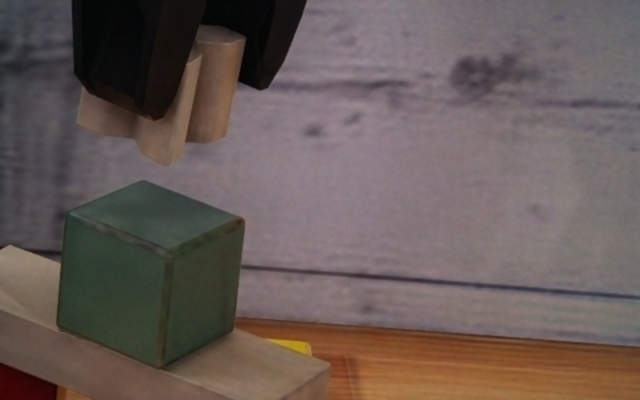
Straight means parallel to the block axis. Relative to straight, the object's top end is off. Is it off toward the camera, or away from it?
toward
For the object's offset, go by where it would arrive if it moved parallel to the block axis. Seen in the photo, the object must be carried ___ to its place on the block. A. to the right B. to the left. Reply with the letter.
A
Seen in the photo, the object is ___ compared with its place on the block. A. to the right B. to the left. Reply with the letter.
B
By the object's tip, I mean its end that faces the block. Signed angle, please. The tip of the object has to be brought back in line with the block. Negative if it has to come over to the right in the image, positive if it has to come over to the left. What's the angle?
-4.6°
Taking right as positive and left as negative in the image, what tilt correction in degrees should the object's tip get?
4.6°
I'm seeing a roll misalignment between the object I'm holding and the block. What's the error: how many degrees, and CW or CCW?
2.6° CCW
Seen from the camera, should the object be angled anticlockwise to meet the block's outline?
No
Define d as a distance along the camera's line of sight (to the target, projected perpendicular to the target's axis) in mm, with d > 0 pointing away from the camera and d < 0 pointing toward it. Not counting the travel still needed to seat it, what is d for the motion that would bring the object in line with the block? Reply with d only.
-2.0
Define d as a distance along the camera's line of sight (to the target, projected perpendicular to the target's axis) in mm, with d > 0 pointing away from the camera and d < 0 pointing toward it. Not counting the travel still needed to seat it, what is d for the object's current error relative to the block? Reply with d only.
2.0
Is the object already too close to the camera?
No
